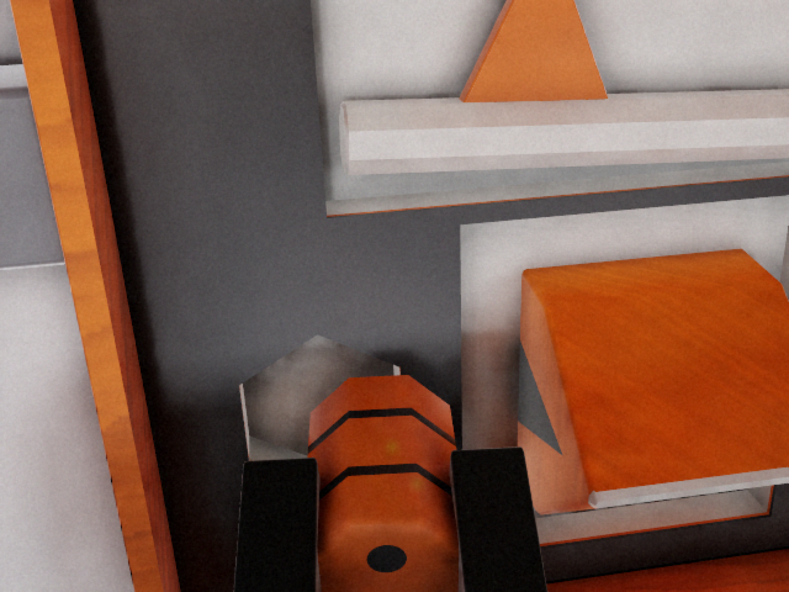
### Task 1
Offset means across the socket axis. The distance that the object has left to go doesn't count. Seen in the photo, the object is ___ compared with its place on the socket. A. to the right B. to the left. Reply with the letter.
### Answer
A
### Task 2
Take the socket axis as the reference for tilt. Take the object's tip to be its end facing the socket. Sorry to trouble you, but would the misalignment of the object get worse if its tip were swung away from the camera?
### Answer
No
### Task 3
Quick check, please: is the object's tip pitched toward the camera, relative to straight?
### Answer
Yes
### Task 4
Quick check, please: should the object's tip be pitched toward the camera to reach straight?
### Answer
No
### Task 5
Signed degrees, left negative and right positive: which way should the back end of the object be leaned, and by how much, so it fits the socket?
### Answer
+8°
